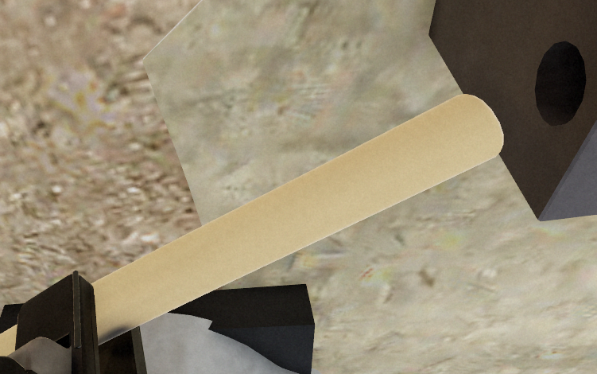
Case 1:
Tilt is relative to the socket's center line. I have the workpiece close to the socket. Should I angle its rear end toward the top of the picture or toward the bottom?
Top
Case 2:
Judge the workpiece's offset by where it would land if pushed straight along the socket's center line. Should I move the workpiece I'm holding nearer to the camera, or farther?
I should move it farther.
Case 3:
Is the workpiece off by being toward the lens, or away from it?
Toward the lens, 4.6 mm.
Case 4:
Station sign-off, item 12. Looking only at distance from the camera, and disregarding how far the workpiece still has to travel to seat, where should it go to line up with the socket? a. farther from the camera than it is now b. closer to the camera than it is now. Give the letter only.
a
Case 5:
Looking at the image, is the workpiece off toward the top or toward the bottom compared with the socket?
It's off toward the bottom of the image.
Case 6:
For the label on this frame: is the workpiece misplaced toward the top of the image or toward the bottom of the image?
Bottom
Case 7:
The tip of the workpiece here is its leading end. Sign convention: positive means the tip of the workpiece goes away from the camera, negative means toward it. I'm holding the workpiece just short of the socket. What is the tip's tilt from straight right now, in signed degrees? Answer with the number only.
-2
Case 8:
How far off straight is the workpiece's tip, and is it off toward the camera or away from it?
2°, toward the camera
